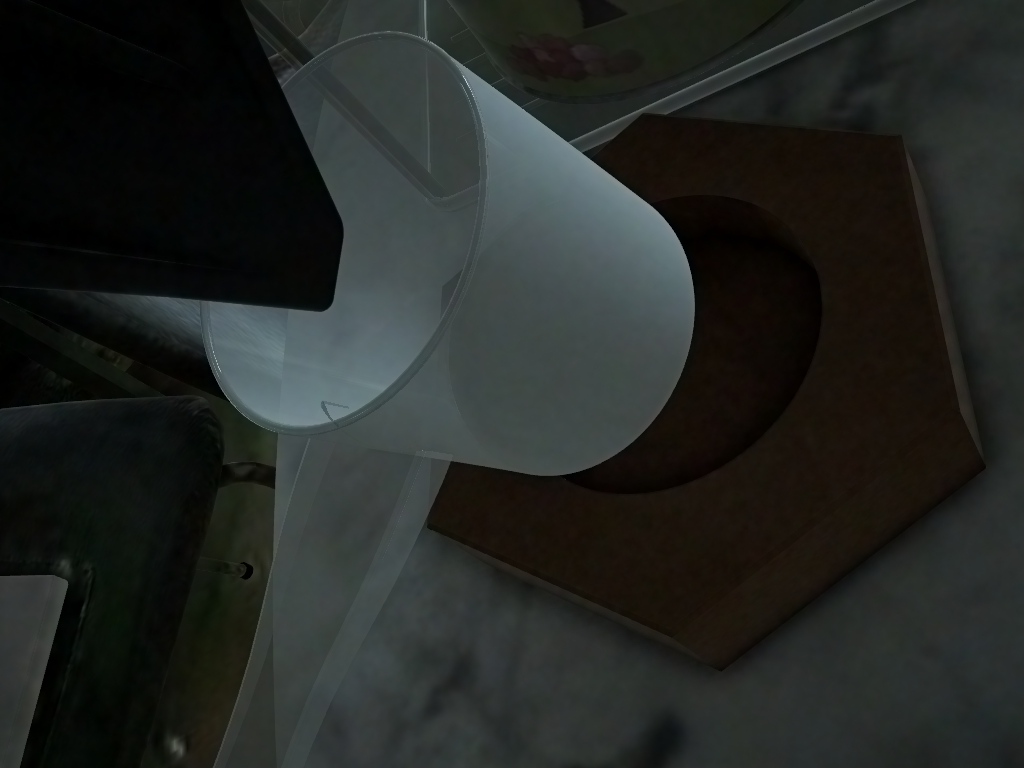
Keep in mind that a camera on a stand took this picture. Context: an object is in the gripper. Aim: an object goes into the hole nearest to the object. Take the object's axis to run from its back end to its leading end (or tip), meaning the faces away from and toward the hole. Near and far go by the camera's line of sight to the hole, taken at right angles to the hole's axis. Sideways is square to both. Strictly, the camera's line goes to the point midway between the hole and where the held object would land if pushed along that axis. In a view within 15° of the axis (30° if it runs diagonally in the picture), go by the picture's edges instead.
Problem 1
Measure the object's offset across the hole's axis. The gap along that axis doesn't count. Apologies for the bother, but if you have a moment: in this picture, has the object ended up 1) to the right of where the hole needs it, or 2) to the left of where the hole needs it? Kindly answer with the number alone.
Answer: 2

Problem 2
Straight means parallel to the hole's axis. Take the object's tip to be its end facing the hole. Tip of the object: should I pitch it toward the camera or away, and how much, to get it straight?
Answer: Toward, 8°

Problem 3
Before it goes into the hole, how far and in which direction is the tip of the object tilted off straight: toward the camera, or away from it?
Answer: 8° away from the camera

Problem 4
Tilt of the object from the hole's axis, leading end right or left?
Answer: right

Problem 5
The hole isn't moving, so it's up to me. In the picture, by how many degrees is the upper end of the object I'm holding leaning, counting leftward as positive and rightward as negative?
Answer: 13°

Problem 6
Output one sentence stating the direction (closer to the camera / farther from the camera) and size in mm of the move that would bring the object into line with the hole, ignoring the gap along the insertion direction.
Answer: Move it 6.9 mm closer to the camera.

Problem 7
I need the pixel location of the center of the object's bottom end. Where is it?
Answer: (565, 330)

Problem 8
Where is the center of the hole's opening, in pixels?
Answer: (653, 336)

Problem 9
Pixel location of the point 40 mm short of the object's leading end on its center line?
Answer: (379, 249)

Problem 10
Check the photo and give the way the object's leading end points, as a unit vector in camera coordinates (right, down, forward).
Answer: [0.59, 0.20, 0.78]

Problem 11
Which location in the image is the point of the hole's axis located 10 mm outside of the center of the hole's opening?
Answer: (624, 302)

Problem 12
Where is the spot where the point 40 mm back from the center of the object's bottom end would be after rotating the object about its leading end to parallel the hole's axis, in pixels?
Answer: (411, 170)

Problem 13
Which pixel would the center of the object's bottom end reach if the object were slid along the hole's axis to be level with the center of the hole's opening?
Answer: (585, 350)
